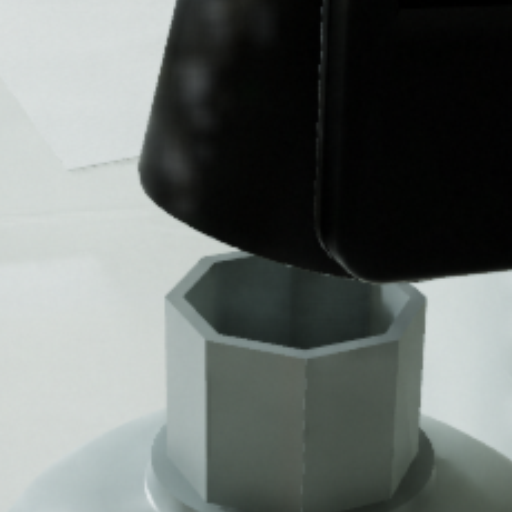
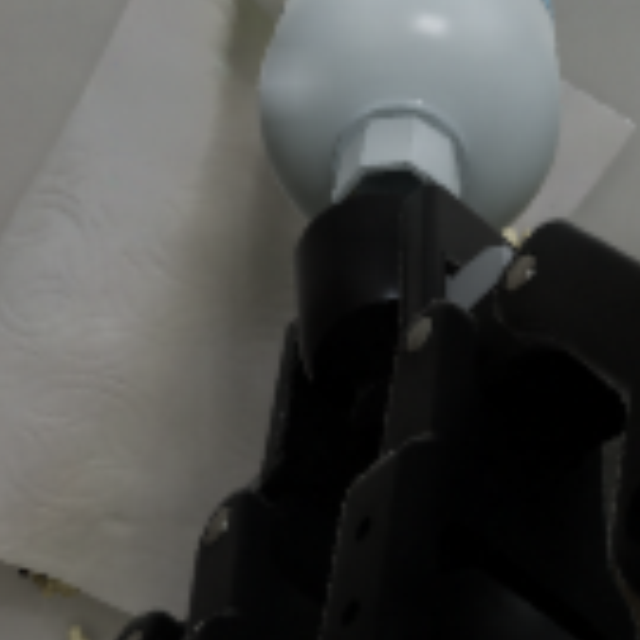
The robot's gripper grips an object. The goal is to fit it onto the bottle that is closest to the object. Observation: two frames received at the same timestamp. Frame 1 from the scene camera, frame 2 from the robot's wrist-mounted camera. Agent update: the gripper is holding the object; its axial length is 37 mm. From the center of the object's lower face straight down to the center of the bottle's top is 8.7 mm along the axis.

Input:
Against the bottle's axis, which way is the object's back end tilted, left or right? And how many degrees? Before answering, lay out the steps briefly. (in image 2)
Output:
Leading end at [372, 254]
20 mm back along its center line: [389, 348]
If it were straight, that would be at [361, 334]
The difference has a component of 30.7 px right
At about 6.53 px/mm, that's 30.7 / 6.53 = 4.7 mm
Its back end leans asin(4.7 / 20) = 14° that way, so its leading end points left
So: 14° right
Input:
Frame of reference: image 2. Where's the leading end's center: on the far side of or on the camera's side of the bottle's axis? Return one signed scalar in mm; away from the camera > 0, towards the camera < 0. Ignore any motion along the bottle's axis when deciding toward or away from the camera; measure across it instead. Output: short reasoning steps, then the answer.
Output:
Image 2: leading end at [372, 254], bottle at [394, 217]
Image 1: leading end at [299, 222], bottle at [297, 297]
Let g be the gap along the axis, d the offset away from image 2's camera, and s the offset to the right in image 2
s ≈ -2.8 mm
In image 2 it looks 6.4 mm out along the axis: 0.55 g + 0.84 d + 0.01 s = 6.4
In image 1 it looks 6.2 mm out along the axis: 0.89 g - 0.26 d + 0.37 s = 6.2
Solving: g = 8.7 mm, d = 2.0 mm
So: 2.0
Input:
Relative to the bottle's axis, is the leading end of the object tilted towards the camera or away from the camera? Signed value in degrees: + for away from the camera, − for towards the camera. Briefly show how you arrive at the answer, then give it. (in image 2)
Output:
Leading end at [372, 254]
20 mm back along its center line: [389, 348]
If it were straight, that would be at [361, 334]
The difference has a component of 12.8 px away from the camera
At about 5.6 px/mm, that's 12.8 / 5.6 = 2.3 mm
Its back end leans asin(2.3 / 20) = 7° that way, so its leading end points towards the camera
So: -7
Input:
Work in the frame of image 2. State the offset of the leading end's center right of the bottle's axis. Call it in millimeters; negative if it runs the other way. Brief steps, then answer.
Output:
Leading end at [372, 254], bottle at [394, 217]
Gap along the axis ≈ 8.7 mm
Pushed straight on, it lands at [377, 224]
Its miss has a component of 16.0 px left
Scale that way ≈ 5.69 px/mm
Offset = 16.0 / 5.69 = 2.8 mm
So: -2.8
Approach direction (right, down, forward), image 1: [-0.10, 0.87, 0.49]
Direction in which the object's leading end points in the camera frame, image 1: [-0.31, 0.89, 0.33]
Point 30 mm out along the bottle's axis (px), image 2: [380, 331]
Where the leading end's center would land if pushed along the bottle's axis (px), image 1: [297, 314]
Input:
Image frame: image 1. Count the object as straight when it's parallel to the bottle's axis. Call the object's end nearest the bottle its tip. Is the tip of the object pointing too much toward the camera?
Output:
Yes
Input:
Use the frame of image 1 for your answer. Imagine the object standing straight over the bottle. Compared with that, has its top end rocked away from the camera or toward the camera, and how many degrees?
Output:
Away from the camera, 8 degrees.
